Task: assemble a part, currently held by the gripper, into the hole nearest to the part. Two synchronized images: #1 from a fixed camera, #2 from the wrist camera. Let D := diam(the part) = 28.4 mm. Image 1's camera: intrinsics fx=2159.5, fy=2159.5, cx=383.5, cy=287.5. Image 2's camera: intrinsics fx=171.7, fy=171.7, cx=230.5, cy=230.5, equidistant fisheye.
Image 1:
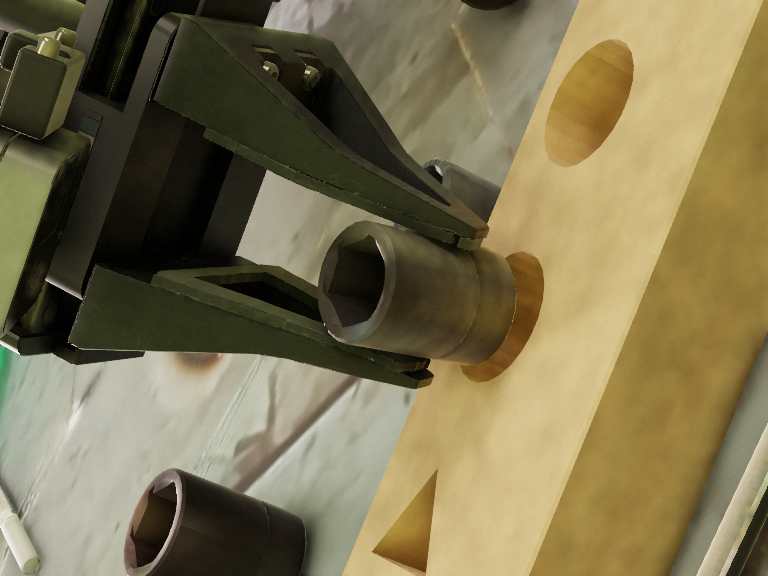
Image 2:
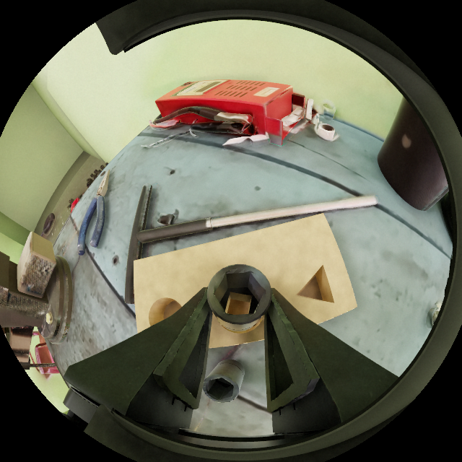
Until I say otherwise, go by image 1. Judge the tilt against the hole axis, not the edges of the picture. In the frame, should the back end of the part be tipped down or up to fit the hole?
up

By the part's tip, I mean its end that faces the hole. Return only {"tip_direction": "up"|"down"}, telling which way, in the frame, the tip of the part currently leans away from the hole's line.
{"tip_direction": "up"}

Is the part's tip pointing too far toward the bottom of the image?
No

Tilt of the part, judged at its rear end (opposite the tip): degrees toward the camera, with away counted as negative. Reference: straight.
12°
